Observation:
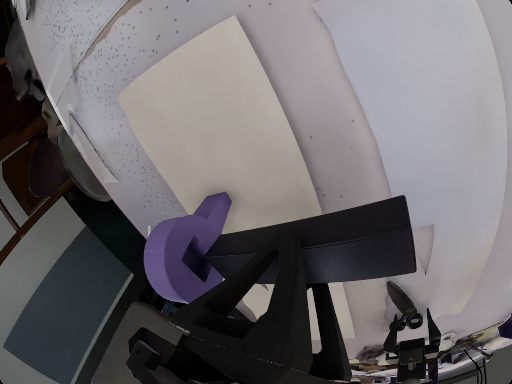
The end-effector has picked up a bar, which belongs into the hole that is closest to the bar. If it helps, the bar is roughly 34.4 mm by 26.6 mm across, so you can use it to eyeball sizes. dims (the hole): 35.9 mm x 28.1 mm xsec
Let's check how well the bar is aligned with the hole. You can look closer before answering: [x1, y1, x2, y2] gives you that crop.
[150, 100, 430, 380]
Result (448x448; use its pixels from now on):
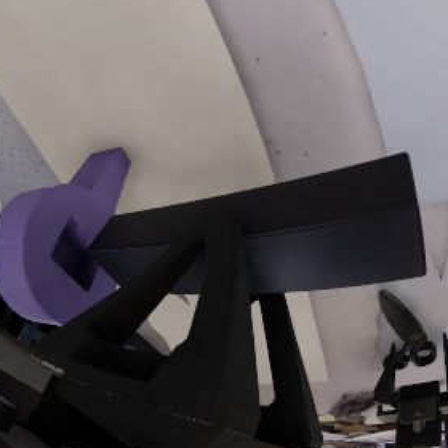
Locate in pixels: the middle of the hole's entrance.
(79, 255)
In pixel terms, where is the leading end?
(117, 254)
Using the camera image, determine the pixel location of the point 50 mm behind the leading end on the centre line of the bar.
(191, 249)
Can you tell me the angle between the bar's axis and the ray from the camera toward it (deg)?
40.4°
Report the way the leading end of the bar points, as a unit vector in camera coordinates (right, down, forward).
[-0.75, 0.25, 0.61]
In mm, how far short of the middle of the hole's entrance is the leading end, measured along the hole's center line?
20.9 mm
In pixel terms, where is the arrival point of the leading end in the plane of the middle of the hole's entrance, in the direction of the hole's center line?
(87, 255)
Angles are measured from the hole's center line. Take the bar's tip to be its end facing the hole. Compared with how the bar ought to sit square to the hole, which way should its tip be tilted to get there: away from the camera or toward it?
Toward it
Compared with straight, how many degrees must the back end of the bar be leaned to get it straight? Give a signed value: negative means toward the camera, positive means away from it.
+14.0°
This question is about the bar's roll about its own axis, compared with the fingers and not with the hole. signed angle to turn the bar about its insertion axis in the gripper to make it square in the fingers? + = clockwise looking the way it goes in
-6.0°
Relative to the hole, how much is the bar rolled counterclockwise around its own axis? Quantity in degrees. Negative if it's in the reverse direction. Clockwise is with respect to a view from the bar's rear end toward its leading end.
-6.8
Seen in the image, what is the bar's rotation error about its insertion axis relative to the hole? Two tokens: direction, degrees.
clockwise 6.8
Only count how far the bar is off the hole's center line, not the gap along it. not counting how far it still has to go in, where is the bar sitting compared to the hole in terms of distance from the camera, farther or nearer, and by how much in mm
farther, 7.5 mm
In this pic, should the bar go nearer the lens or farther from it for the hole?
Nearer
